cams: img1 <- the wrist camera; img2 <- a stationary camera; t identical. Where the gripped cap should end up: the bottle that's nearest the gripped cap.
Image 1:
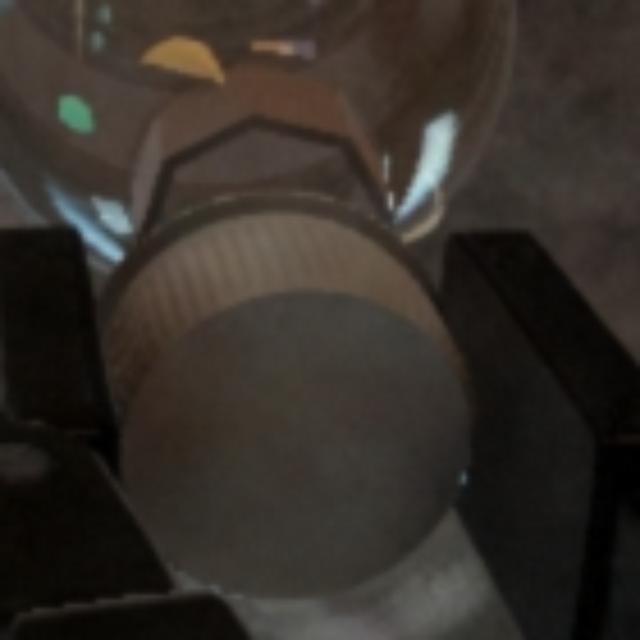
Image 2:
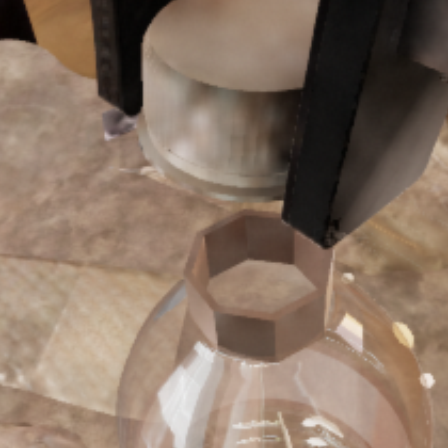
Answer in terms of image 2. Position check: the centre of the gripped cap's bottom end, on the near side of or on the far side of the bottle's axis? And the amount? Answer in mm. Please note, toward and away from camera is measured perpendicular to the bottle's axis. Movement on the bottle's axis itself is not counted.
far side, 2.8 mm
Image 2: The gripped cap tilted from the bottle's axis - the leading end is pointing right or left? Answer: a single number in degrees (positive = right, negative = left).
-8
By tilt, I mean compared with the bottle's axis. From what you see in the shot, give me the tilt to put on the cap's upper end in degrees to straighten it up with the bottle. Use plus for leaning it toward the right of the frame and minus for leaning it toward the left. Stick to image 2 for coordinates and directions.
-8°
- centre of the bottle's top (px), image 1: (264, 230)
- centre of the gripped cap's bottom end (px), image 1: (262, 359)
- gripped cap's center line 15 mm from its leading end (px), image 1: (294, 446)
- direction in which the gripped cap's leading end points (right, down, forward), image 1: [-0.04, -0.36, 0.93]
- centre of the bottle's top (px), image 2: (257, 260)
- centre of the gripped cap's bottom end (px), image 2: (245, 130)
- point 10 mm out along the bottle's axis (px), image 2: (255, 218)
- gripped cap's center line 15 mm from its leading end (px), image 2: (255, 35)
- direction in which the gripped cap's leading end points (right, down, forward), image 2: [0.06, 0.70, 0.71]
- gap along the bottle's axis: 25.1 mm
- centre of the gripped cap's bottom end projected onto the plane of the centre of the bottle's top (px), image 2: (253, 248)
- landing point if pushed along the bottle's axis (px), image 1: (240, 215)
